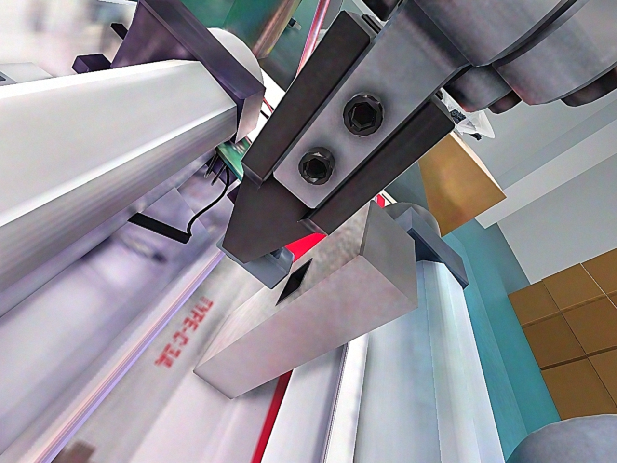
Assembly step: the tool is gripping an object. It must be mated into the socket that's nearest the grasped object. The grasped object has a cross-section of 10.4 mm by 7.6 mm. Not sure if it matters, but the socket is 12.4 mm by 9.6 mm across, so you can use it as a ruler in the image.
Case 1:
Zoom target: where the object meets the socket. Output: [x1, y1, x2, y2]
[250, 230, 350, 330]
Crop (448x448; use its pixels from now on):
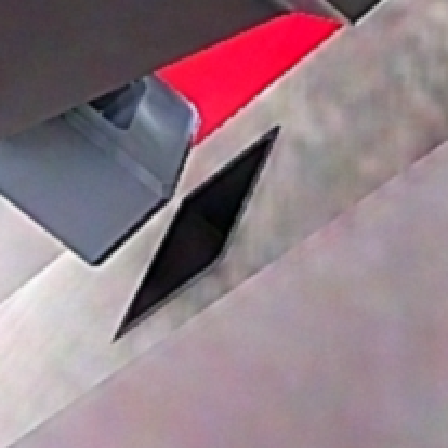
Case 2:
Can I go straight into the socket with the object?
No. Roll the object 9.3° clockwise, as seen from its tail end. Then guide it straight in.
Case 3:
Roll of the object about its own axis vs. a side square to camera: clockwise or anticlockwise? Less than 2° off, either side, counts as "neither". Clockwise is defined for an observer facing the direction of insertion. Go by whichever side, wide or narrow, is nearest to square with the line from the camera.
Clockwise
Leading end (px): [154, 188]
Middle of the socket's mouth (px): [200, 228]
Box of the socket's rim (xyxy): [123, 133, 273, 328]
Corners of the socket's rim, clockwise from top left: [185, 202], [273, 133], [218, 259], [123, 328]
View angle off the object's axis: 77.7°
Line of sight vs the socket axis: 75.4°
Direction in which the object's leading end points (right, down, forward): [0.74, 0.64, 0.19]
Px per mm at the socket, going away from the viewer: 4.0
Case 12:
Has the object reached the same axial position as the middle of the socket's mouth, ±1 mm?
No
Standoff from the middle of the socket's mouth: 3.9 mm
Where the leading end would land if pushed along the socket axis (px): [199, 227]
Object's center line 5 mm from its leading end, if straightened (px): [95, 138]
